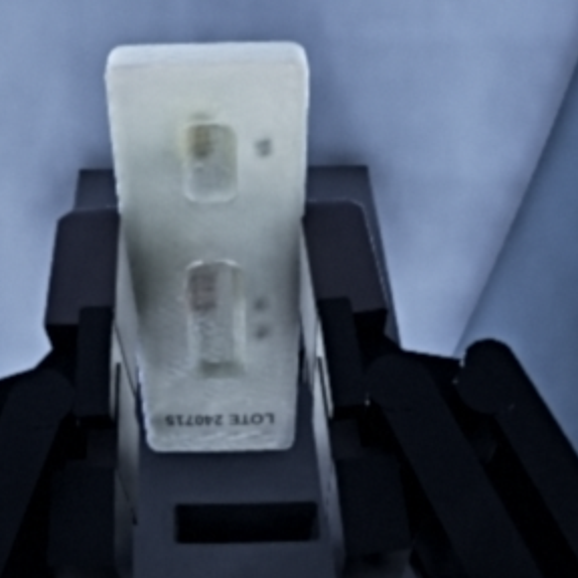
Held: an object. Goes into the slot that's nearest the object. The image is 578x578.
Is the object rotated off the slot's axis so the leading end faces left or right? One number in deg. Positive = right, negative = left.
1.4

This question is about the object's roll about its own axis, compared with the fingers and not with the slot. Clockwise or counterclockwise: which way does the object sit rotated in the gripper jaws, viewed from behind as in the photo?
Clockwise

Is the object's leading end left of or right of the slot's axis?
Left

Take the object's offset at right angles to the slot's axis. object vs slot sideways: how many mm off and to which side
5 mm, left

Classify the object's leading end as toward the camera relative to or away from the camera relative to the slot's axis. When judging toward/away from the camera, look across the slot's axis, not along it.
Away

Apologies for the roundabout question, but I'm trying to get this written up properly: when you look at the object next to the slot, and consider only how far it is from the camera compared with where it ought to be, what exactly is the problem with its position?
It's too far from the camera

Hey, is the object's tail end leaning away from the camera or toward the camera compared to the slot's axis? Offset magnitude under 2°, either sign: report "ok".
Away

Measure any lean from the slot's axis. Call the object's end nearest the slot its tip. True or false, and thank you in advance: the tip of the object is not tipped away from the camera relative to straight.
True

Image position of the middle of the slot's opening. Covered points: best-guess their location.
[246, 522]

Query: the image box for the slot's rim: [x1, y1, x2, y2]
[173, 500, 320, 543]

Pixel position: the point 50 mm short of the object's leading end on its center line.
[211, 184]

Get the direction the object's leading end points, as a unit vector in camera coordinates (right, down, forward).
[0.03, 0.86, 0.51]

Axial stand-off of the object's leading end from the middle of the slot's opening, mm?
22 mm

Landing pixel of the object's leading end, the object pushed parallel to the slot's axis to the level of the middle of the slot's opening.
[221, 497]
